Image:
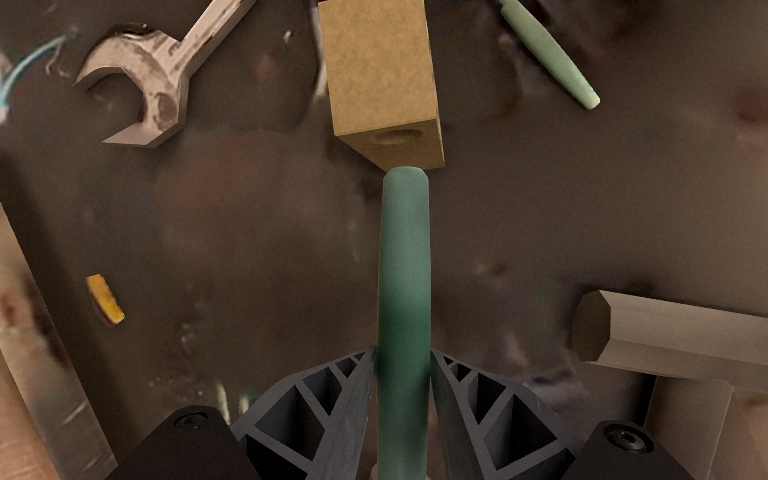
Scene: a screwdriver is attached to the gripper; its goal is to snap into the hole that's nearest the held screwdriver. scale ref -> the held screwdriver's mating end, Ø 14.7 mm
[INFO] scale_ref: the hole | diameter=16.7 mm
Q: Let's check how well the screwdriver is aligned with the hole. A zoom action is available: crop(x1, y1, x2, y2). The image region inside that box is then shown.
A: crop(220, 110, 520, 410)
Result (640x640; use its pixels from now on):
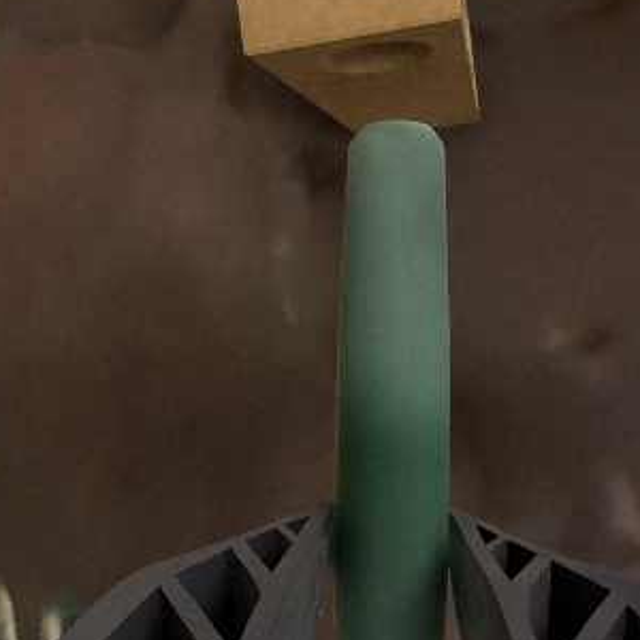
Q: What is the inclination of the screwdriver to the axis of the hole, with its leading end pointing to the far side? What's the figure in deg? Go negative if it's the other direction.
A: 8
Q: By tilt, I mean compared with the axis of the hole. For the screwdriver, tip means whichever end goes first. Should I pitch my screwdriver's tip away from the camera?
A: No.
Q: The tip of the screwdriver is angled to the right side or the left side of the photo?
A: It is angled to the right side.
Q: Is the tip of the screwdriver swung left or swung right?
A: It's swung right.
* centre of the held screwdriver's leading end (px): (396, 123)
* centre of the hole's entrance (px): (375, 58)
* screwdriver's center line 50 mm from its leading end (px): (390, 470)
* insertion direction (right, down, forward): [-0.12, -0.99, -0.03]
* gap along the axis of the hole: 9 mm
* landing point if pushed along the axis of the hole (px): (389, 59)
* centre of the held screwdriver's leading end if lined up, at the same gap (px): (383, 123)
